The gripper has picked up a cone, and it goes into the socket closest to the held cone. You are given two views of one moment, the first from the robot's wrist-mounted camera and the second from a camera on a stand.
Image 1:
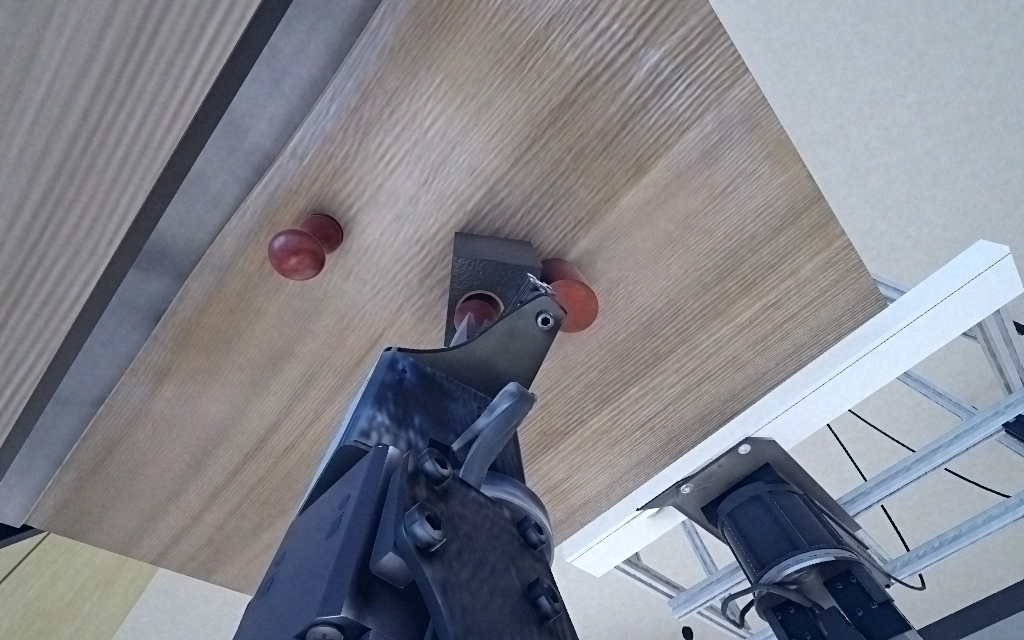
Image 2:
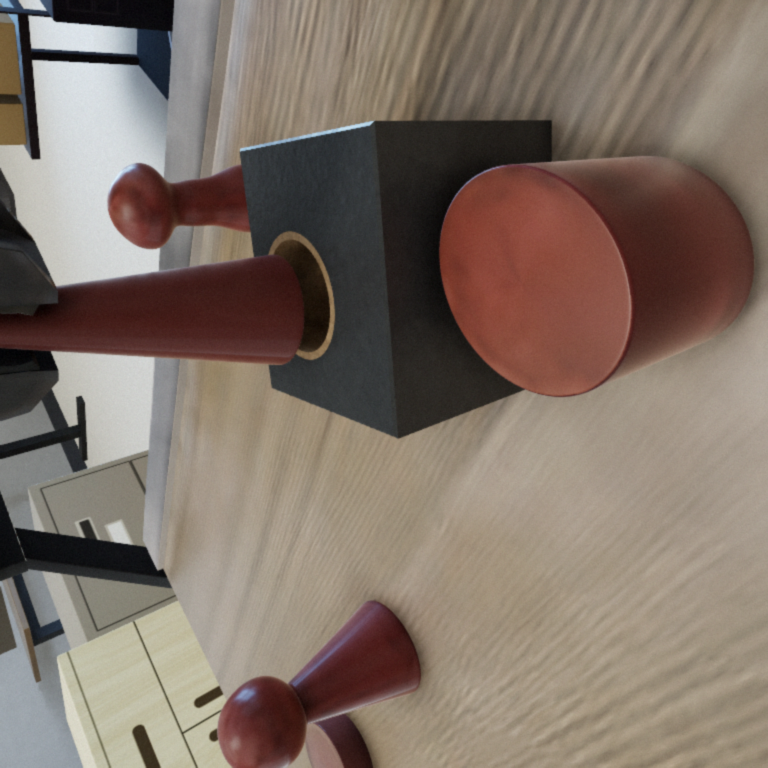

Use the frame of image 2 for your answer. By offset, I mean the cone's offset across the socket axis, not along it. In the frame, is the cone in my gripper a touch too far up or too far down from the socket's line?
down
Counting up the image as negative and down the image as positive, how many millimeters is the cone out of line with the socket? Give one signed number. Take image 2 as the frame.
+2 mm
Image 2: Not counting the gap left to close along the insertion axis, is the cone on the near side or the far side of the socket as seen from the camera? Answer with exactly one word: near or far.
far
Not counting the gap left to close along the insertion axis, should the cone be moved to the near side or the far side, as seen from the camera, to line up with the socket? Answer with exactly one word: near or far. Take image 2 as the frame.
near
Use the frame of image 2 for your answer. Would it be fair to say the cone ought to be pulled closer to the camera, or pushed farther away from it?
pulled
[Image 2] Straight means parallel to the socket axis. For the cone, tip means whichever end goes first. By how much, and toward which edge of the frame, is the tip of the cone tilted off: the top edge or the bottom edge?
8.0° toward the bottom edge
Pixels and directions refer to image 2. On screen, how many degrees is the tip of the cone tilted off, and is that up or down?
8.0°, down
